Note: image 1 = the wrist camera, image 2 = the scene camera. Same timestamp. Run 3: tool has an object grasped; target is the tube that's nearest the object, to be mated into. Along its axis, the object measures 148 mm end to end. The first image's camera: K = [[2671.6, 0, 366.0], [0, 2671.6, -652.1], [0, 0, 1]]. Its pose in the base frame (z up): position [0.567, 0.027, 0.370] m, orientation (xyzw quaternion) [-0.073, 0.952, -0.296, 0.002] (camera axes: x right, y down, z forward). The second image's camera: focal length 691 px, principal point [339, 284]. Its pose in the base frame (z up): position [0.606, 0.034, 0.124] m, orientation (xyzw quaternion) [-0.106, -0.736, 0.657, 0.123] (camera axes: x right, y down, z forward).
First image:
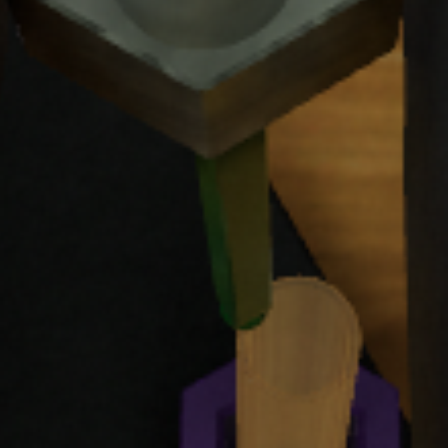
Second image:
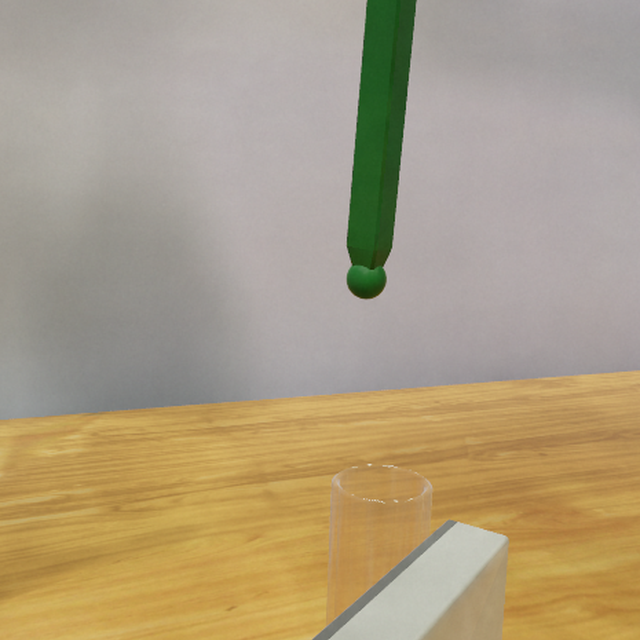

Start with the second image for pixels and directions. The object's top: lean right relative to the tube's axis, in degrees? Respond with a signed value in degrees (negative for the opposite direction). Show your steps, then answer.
Leading end at [364, 298]
30 mm back along its center line: [389, 20]
If it were straight, that would be at [377, 26]
The difference has a component of 12.8 px right
At about 9.36 px/mm, that's 12.8 / 9.36 = 1.4 mm
Its top leans asin(1.4 / 30) = 3° that way, so its leading end points left
Answer: 3
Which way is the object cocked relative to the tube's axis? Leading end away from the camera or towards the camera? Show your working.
If it were straight, the object would be seen about 83° from end-on
It's seen about 77° from end-on
Its top leans 83 - 77 = 6° towards the camera, so its leading end points away from the camera
Answer: away
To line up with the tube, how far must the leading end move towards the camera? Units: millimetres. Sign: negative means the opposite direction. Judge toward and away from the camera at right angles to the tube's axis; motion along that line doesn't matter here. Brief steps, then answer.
The second image: leading end at [364, 298], tube at [382, 481]
The first image: leading end at [244, 308], tube at [298, 338]
Let g be the gap along the axis, d the offset away from the second image's camera, and s the offset to the right in the second image
s ≈ -3.1 mm
In the second image it looks 19.9 mm out along the axis: 0.93 g + 0.37 d + 0.01 s = 19.9
In the first image it looks 2.3 mm out along the axis: 0.24 g + 0.87 d - 0.43 s = 2.3
Solving: g = 23.6 mm, d = -5.4 mm
Answer: -5.4
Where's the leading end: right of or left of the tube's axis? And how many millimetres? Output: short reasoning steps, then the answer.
Leading end at [364, 298], tube at [382, 481]
Gap along the axis ≈ 23.6 mm
Pushed straight in, it lands at [355, 498]
Its miss has a component of 25.7 px left
Scale that way ≈ 8.26 px/mm
Offset = 25.7 / 8.26 = 3.1 mm
Answer: 3.1 mm left
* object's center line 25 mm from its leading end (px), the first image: [240, 263]
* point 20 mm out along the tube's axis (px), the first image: [302, 284]
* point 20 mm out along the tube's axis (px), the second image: [389, 323]
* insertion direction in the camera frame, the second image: [-0.04, 0.99, 0.11]
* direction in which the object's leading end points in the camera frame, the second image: [-0.08, 0.97, 0.21]
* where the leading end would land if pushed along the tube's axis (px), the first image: [244, 370]
